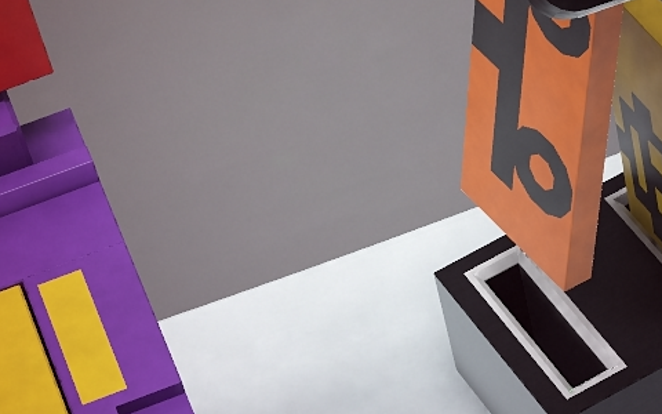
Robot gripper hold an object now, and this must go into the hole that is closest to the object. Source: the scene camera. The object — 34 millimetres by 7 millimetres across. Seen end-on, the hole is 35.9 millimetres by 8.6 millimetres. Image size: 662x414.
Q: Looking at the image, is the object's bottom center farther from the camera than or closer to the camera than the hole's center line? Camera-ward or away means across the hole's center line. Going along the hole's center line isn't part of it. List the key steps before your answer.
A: Bottom at (525, 233), hole at (543, 319)
Gap along the axis ≈ 23.1 mm
Pushed straight in, it lands at (540, 309)
Its miss has a component of 10.0 px farther from the camera
Scale that way ≈ 3.72 px/mm
Offset = 10.0 / 3.72 = 2.7 mm
Final answer: farther
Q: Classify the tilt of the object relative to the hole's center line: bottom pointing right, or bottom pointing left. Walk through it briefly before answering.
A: Bottom at (525, 233)
50 mm back along its center line: (543, 48)
If it were straight, that would be at (488, 54)
The difference has a component of 54.6 px right
At about 5.37 px/mm, that's 54.6 / 5.37 = 10.2 mm
Its tail end leans asin(10.2 / 50) = 12° that way, so its bottom points left
Final answer: left
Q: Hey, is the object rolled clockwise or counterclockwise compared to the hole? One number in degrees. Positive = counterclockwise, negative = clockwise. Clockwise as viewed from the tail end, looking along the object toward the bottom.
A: 7
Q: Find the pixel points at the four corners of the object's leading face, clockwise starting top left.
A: (459, 189), (487, 175), (592, 278), (564, 293)
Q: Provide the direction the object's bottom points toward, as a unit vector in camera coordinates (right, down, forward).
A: [-0.04, 0.69, 0.72]
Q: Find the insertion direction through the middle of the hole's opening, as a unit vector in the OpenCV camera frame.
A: [0.16, 0.66, 0.73]
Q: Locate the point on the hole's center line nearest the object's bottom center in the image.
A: (528, 242)
